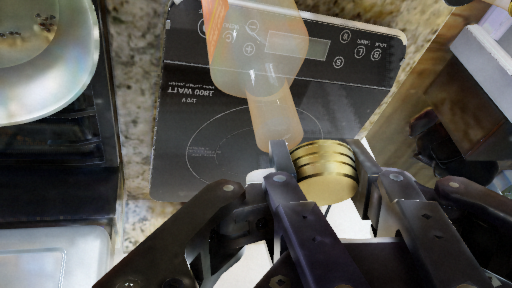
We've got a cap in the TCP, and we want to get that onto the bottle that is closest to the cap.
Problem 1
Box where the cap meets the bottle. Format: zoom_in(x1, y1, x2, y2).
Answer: zoom_in(230, 40, 430, 240)
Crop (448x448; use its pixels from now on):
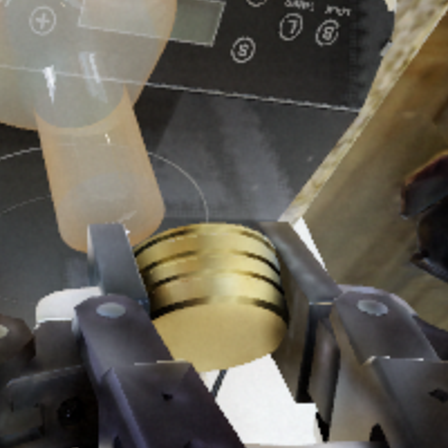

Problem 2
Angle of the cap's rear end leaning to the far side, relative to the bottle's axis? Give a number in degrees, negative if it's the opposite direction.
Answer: 1

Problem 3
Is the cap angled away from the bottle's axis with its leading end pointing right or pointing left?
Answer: Right

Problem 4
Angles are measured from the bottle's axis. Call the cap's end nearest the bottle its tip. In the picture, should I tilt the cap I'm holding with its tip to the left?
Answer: Yes

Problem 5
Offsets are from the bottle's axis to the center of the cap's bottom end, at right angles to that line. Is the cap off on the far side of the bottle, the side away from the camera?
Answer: No

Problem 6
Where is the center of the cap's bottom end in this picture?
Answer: (197, 266)

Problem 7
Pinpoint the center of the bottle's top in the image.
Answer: (112, 220)

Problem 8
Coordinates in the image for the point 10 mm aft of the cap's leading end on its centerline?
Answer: (204, 309)

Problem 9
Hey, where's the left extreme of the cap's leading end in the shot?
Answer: (122, 278)

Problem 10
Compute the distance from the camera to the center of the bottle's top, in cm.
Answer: 17.9 cm

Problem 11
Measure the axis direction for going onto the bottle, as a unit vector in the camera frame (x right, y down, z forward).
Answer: [-0.16, -0.78, 0.61]

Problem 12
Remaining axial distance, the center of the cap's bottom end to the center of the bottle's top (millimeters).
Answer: 23.4 mm

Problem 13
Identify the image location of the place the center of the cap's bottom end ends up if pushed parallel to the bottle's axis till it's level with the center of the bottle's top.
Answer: (168, 181)

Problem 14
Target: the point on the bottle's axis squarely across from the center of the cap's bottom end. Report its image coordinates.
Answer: (134, 305)
